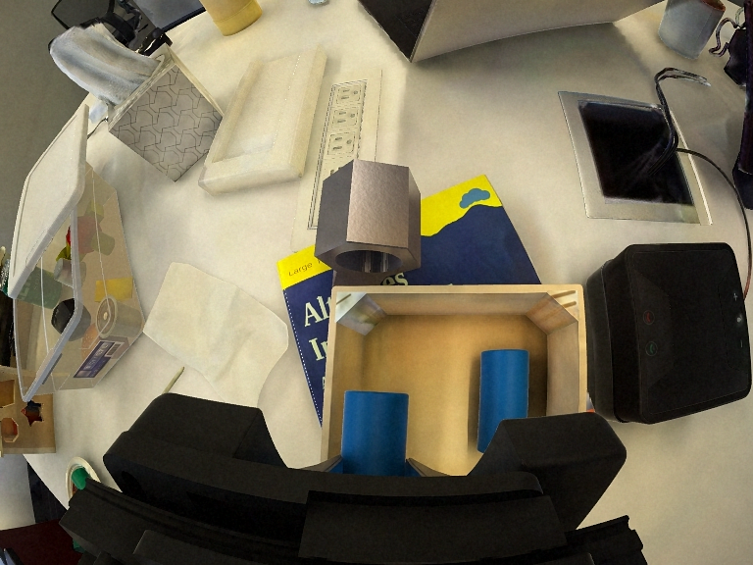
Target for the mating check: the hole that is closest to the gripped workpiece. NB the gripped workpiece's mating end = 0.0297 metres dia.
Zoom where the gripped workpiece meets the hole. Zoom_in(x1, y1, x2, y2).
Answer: zoom_in(250, 200, 560, 510)
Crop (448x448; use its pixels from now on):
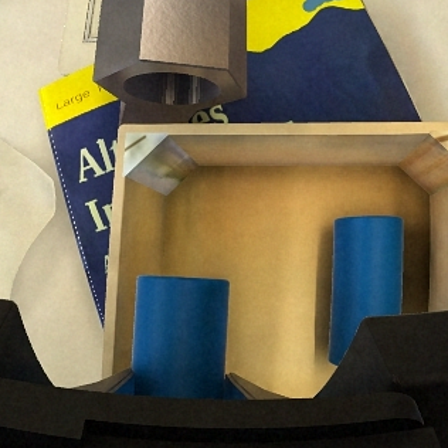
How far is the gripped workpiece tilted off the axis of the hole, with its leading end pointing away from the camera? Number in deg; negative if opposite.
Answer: 4
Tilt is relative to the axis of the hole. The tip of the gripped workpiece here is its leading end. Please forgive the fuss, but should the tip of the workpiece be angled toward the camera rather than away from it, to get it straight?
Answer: Yes
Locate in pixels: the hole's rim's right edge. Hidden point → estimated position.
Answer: [220, 92]
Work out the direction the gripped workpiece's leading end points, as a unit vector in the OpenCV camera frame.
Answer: [0.05, -0.94, 0.33]
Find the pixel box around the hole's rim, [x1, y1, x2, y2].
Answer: [122, 72, 220, 104]
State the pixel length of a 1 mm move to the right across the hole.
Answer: 2.9
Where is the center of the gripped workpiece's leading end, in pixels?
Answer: [183, 277]
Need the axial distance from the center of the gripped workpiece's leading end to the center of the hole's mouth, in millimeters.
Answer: 62.3 mm
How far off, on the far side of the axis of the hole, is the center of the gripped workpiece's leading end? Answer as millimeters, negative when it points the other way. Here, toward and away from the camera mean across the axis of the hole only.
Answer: -0.6
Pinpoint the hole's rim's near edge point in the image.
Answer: [171, 72]
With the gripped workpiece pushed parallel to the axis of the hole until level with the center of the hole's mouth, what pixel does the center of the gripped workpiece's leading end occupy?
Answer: [191, 90]
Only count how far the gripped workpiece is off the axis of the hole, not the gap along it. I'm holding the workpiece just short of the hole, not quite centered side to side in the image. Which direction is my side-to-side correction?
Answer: Leftward.
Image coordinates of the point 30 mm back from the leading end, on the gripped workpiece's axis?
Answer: [178, 369]
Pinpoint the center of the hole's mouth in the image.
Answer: [171, 89]
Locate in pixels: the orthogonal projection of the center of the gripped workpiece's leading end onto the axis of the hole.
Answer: [161, 276]
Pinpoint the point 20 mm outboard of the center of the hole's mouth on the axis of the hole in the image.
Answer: [168, 147]
